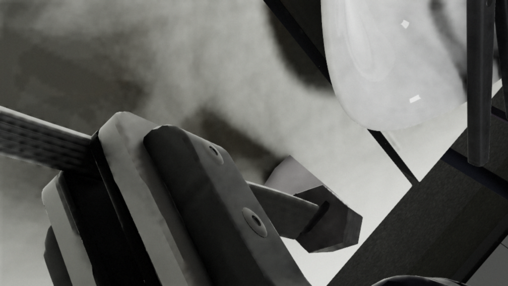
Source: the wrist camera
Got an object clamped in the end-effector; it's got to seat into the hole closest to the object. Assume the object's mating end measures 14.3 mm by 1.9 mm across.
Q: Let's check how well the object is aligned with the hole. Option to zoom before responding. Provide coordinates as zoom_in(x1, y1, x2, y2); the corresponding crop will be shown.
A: zoom_in(260, 140, 390, 270)
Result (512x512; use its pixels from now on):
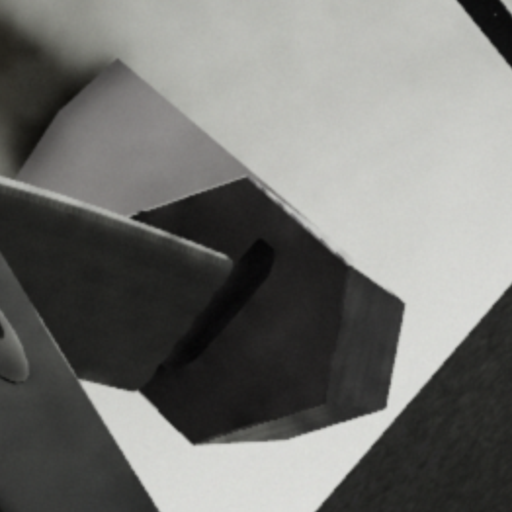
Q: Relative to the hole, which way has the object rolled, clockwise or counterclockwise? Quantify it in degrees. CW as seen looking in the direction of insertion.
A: counterclockwise, 3°
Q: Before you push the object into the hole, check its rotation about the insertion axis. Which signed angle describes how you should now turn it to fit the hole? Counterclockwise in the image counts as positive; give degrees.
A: -3°
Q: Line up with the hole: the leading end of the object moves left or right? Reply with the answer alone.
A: left
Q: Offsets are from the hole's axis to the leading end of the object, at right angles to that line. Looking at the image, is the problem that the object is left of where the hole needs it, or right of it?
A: It's right of it.
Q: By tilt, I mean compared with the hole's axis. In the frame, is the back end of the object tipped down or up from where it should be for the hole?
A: up
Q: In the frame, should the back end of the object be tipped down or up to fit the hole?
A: down
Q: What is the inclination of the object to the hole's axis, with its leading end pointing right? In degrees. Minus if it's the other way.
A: +11
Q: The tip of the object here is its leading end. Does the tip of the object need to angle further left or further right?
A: Further left
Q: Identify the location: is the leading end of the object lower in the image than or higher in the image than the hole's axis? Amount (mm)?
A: lower, 2.8 mm
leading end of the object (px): (185, 326)
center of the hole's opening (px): (219, 308)
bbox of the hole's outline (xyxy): [157, 240, 274, 369]
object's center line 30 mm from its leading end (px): (27, 276)
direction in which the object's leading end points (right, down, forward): [0.47, 0.26, 0.84]
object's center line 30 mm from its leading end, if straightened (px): (101, 305)
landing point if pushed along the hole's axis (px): (228, 337)
